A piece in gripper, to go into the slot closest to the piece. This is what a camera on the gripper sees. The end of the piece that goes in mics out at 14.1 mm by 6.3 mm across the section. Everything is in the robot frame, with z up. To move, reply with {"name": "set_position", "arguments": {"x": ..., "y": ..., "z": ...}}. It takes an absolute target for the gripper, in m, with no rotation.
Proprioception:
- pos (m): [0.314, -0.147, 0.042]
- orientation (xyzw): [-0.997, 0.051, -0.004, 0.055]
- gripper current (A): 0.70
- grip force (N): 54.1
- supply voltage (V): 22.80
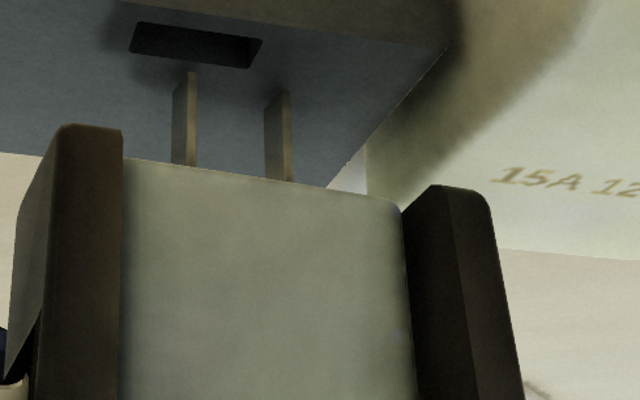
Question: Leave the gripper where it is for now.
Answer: {"name": "set_position", "arguments": {"x": 0.314, "y": -0.147, "z": 0.042}}
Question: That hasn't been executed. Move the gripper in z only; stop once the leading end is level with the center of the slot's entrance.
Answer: {"name": "set_position", "arguments": {"x": 0.314, "y": -0.147, "z": 0.041}}
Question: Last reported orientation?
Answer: [-0.997, 0.051, -0.004, 0.055]
